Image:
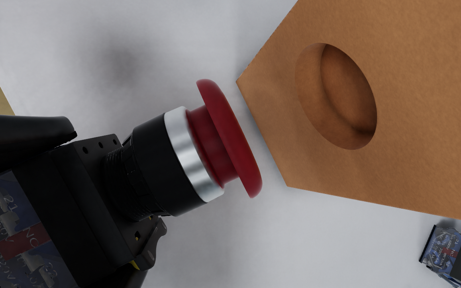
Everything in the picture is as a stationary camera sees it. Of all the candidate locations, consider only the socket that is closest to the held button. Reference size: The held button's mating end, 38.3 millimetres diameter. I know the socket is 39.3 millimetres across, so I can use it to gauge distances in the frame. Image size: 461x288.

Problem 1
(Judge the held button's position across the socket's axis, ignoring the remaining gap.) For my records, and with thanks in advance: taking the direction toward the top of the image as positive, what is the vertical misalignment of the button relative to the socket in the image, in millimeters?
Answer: +3.4 mm
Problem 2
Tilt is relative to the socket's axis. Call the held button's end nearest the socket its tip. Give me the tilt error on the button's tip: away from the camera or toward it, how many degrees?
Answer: Toward the camera, 12.8°
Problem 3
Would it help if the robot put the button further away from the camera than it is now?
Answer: Yes
